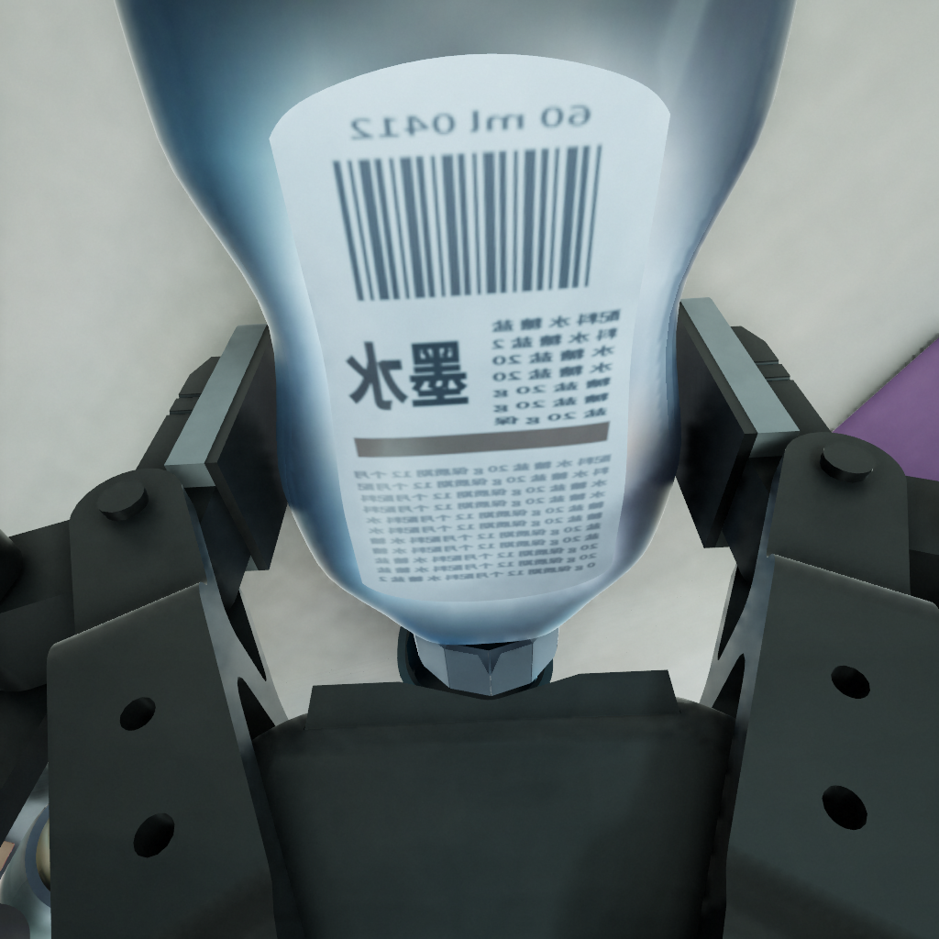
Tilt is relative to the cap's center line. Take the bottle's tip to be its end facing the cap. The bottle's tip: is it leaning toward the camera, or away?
away
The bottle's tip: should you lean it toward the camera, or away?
toward
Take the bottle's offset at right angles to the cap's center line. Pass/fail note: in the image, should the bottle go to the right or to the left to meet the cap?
To the left
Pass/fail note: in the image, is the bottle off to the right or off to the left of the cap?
Off to the right
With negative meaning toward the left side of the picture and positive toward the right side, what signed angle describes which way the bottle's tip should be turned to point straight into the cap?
-5°
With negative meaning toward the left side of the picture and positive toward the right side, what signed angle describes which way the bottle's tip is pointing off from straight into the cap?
+5°
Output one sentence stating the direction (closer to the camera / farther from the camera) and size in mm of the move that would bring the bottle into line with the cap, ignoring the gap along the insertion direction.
Move it 3.0 mm farther from the camera.
